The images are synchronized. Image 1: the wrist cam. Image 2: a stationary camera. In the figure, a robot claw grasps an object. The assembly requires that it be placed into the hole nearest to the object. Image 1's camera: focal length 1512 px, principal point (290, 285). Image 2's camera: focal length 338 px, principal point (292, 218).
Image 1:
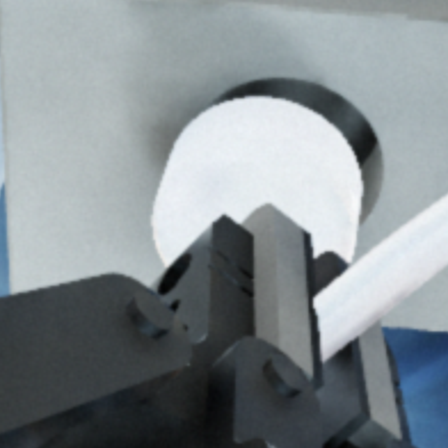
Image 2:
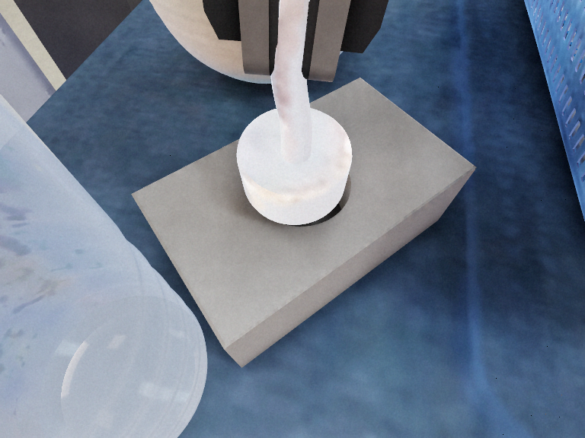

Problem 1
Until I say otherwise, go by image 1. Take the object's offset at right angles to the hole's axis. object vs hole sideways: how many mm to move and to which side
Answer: 2.5 mm, right
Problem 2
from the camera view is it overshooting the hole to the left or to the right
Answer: to the left
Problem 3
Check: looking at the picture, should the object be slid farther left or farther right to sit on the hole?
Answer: Farther right
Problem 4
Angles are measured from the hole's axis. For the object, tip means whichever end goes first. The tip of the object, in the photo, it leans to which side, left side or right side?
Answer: right
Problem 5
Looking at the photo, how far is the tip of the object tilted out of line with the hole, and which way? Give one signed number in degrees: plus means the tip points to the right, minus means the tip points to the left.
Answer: 3°
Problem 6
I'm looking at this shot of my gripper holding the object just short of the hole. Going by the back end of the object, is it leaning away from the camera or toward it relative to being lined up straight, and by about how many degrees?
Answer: Away from the camera, 4°
